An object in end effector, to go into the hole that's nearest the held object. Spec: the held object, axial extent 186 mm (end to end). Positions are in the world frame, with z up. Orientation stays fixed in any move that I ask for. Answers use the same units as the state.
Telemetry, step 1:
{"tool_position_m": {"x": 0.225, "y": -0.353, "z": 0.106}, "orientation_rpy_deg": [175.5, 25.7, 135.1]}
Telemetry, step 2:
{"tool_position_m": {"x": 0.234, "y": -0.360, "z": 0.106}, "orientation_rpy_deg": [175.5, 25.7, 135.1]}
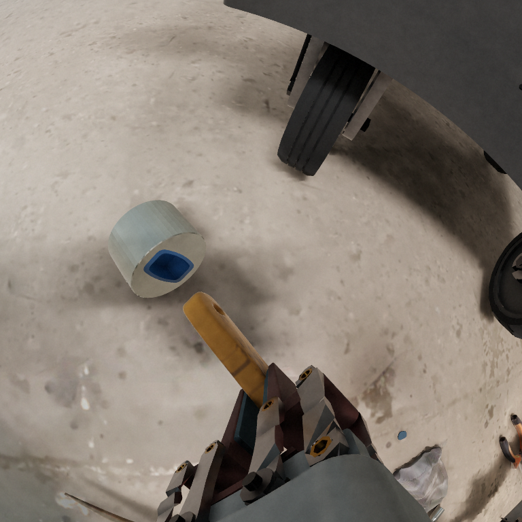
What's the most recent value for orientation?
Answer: [175.5, 25.7, 135.1]
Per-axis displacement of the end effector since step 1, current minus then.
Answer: {"x": 0.009, "y": -0.007, "z": 0.000}
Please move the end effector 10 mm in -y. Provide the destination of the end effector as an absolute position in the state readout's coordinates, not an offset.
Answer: {"x": 0.234, "y": -0.370, "z": 0.106}
